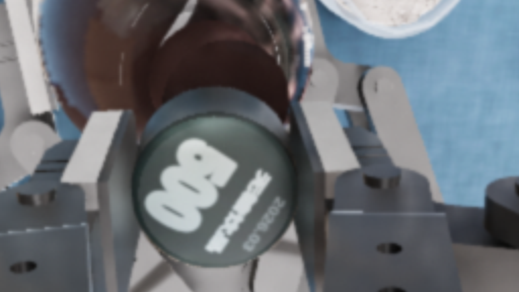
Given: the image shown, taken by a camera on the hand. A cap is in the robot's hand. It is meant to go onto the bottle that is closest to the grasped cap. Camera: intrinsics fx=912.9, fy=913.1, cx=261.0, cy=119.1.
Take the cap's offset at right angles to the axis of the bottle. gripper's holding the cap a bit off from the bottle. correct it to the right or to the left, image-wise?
to the right
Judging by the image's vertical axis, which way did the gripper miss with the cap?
Down
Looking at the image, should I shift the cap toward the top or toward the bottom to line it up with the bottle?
Shift it toward the top of the image.
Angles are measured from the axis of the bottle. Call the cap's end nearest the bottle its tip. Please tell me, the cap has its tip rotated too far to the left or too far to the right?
Too far to the right.
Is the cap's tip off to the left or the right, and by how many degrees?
The right, 12°
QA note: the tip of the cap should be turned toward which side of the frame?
Left
